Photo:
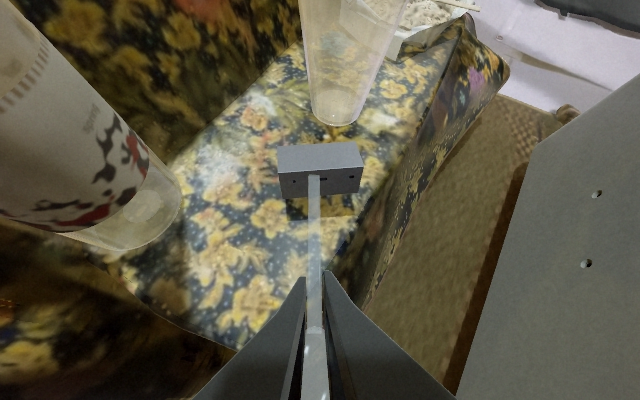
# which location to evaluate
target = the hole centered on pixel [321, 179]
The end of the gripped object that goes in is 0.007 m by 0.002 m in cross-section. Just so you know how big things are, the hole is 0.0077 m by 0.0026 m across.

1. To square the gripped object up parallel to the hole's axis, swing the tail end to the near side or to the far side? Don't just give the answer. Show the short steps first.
Leading end at x=314, y=175
50 mm back along its center line: x=314, y=255
If it were straight, that would be at x=325, y=248
The difference has a component of 7.2 px to the far side
At about 0.89 px/mm, that's 7.2 / 0.89 = 8.1 mm
Its tail end leans asin(8.1 / 50) = 9° that way, so its leading end points to the near side
Answer: Near side

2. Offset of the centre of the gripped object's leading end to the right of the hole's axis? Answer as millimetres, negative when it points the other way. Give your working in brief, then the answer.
Leading end at x=314, y=175, hole at x=321, y=179
Gap along the axis ≈ 2.9 mm
Pushed straight in, it lands at x=313, y=171
Its miss has a component of 6.5 px left
Scale that way ≈ 1.57 px/mm
Offset = 6.5 / 1.57 = 4.1 mm
Answer: -4.1

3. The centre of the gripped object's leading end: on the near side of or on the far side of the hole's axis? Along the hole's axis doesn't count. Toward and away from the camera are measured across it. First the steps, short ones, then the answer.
Leading end at x=314, y=175, hole at x=321, y=179
Gap along the axis ≈ 2.9 mm
Pushed straight in, it lands at x=313, y=171
Its miss has a component of 8.6 px to the near side
Scale that way ≈ 1.1 px/mm
Offset = 8.6 / 1.1 = 7.8 mm
Answer: Near side

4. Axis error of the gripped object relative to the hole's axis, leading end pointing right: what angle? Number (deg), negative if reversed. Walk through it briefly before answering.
Leading end at x=314, y=175
50 mm back along its center line: x=314, y=255
If it were straight, that would be at x=325, y=248
The difference has a component of 12.6 px left
At about 2.0 px/mm, that's 12.6 / 2.0 = 6.3 mm
Its tail end leans asin(6.3 / 50) = 7° that way, so its leading end points right
Answer: 7

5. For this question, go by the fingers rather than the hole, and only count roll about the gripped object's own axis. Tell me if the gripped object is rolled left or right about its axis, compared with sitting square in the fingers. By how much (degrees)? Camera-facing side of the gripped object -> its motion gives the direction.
Unclear from this view: somewhere between 6° left and 26° right. A closer look or another angle would help.
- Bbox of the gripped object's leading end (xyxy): [308, 173, 319, 176]
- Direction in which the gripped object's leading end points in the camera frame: [-0.02, -0.88, 0.48]
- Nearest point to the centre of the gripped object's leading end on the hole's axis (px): x=322, y=182
